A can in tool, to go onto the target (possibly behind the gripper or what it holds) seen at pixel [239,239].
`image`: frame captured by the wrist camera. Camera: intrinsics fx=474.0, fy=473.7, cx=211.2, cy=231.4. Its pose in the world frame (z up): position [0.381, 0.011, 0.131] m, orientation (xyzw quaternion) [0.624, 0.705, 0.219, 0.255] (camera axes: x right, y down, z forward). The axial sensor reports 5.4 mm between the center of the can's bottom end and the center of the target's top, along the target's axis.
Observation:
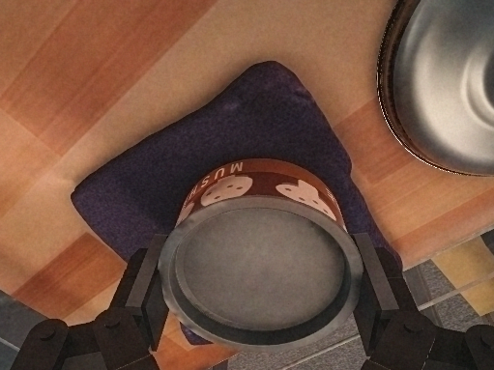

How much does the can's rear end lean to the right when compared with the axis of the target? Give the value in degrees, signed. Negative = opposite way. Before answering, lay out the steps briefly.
Leading end at (259, 230)
30 mm back along its center line: (257, 282)
If it were straight, that would be at (258, 286)
The difference has a component of 1.3 px to the left
At about 3.04 px/mm, that's 1.3 / 3.04 = 0.4 mm
Its rear end leans asin(0.4 / 30) = 1° that way, so its leading end points to the right
Answer: -1
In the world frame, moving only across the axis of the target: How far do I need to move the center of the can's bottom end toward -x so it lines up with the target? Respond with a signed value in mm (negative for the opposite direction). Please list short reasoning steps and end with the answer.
Move to the right ≈ -7.6 mm, along [-0.11, 0.99, 0.00]
Move further from the camera ≈ 9.4 mm, along [0.99, 0.11, 0.00]
x: -7.6 × -0.11 + 9.4 × 0.99 = 10.1 mm
Answer: -10.1
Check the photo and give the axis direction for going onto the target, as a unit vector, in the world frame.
[0.00, 0.00, -1.00]
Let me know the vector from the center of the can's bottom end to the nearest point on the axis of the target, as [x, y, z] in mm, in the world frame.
[10.2, -6.5, 0.0]
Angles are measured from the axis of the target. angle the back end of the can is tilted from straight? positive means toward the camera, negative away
+4°
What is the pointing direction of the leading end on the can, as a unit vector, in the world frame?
[0.06, 0.02, -1.00]
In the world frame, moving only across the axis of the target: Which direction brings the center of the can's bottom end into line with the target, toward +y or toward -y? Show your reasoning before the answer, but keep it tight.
Move to the right ≈ -7.6 mm, along [-0.11, 0.99, 0.00]
Move further from the camera ≈ 9.4 mm, along [0.99, 0.11, 0.00]
y: -7.6 × 0.99 + 9.4 × 0.11 = -6.5 mm
Answer: -y
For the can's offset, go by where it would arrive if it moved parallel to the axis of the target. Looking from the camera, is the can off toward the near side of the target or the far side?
Near side
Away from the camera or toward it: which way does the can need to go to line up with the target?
away
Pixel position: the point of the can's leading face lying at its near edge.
(263, 157)
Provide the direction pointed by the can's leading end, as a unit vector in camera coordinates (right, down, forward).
[0.10, -0.57, 0.81]
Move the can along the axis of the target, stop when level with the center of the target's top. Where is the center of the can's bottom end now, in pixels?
(259, 221)
